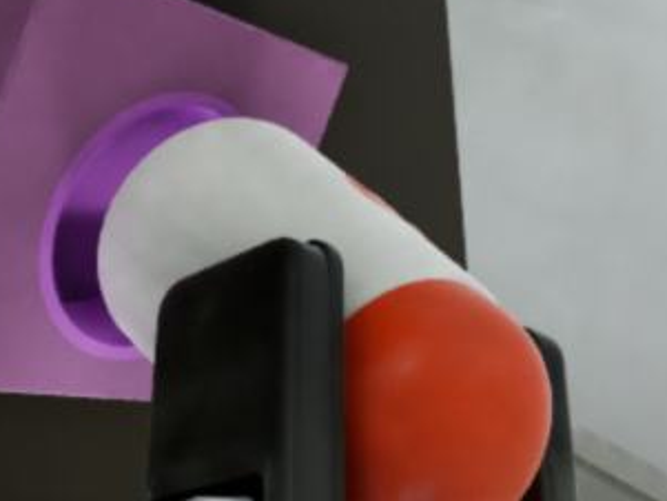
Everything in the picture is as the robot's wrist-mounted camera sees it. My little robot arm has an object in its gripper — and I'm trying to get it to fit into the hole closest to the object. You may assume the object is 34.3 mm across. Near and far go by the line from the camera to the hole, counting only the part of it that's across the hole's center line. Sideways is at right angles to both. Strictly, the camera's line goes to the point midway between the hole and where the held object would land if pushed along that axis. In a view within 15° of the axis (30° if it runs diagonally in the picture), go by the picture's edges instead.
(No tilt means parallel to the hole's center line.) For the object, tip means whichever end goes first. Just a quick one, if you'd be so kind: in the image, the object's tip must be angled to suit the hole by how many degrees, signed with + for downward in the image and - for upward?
+8°
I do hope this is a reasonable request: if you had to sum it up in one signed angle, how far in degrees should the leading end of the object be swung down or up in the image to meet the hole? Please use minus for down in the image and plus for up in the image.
-8°
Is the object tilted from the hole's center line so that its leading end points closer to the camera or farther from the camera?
farther
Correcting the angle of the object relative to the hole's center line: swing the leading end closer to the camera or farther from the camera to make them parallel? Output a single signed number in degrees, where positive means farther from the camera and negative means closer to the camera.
-11
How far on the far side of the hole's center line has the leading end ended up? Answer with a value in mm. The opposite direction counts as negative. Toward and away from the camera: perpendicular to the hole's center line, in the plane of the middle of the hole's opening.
0
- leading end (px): [213, 234]
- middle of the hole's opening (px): [161, 227]
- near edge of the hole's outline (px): [74, 180]
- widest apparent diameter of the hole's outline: 257 px
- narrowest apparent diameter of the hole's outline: 184 px
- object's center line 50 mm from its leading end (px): [429, 427]
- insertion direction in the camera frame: [-0.70, -0.25, 0.67]
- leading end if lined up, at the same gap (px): [202, 249]
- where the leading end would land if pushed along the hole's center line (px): [172, 212]
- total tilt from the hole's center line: 14°
